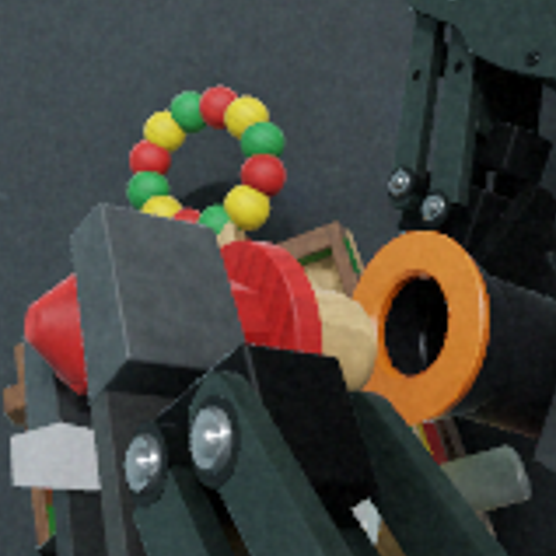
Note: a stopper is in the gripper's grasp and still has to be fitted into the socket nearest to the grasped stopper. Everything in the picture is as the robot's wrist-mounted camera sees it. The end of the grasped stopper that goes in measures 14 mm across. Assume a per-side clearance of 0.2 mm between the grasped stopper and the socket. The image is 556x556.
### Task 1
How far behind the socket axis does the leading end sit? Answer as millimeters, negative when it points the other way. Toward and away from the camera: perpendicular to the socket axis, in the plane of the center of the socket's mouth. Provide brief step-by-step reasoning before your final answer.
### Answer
Leading end at [343, 347], socket at [407, 323]
Gap along the axis ≈ 15.0 mm
Pushed straight in, it lands at [428, 372]
Its miss has a component of 30.9 px toward the viewer
Scale that way ≈ 5.07 px/mm
Offset = 30.9 / 5.07 = 6.1 mm
Answer: -6.1

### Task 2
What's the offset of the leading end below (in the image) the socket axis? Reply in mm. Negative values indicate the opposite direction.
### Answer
+5.6

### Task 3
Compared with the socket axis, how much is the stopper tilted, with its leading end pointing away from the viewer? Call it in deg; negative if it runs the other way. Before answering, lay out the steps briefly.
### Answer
If it were straight, the stopper would be seen about 52° from end-on
It's seen about 47° from end-on
Its tail end leans 52 - 47 = 5° toward the viewer, so its leading end points away from the viewer
Answer: +5

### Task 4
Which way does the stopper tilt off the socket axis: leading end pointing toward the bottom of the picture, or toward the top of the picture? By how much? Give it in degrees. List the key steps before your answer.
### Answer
Leading end at [343, 347]
30 mm back along its center line: [151, 332]
If it were straight, that would be at [148, 288]
The difference has a component of 40.5 px toward the bottom of the picture
At about 8.72 px/mm, that's 40.5 / 8.72 = 4.6 mm
Its tail end leans asin(4.6 / 30) = 9° that way, so its leading end points toward the top of the picture
Answer: 9 deg up

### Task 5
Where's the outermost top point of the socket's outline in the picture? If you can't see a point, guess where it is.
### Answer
[419, 273]

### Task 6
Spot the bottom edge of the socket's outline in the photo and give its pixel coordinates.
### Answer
[396, 375]

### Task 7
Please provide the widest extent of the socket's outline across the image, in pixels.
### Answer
104

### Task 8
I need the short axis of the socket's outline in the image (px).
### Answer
71

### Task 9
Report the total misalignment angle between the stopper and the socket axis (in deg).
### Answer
10
